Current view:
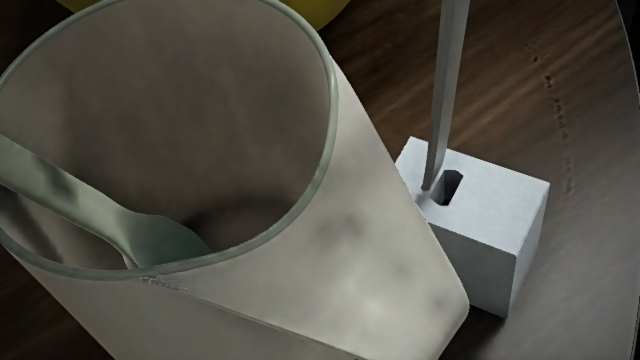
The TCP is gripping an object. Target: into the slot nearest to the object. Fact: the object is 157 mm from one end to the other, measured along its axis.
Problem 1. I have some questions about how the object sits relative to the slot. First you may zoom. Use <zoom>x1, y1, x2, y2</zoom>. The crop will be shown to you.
<zoom>370, 90, 510, 230</zoom>
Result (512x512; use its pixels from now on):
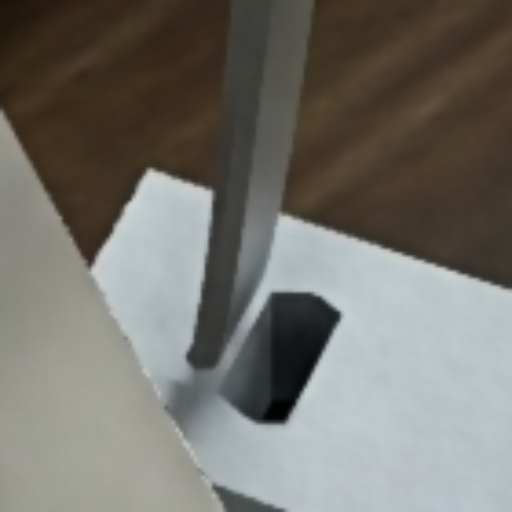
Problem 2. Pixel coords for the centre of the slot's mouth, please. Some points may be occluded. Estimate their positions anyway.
x=279, y=355
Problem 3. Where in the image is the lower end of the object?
x=223, y=324
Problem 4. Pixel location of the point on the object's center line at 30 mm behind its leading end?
x=252, y=96
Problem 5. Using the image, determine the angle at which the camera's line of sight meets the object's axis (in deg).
31°
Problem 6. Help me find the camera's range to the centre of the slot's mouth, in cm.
21.6 cm
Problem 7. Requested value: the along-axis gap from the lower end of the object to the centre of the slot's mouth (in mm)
3 mm
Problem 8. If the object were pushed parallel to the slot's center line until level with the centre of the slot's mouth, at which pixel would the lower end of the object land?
x=223, y=349
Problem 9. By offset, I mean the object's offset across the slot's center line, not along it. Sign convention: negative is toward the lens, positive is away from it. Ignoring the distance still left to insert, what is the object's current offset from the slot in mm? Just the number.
1
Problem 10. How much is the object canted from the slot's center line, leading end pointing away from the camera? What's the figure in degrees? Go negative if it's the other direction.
4
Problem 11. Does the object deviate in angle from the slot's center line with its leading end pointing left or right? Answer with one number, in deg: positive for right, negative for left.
-5
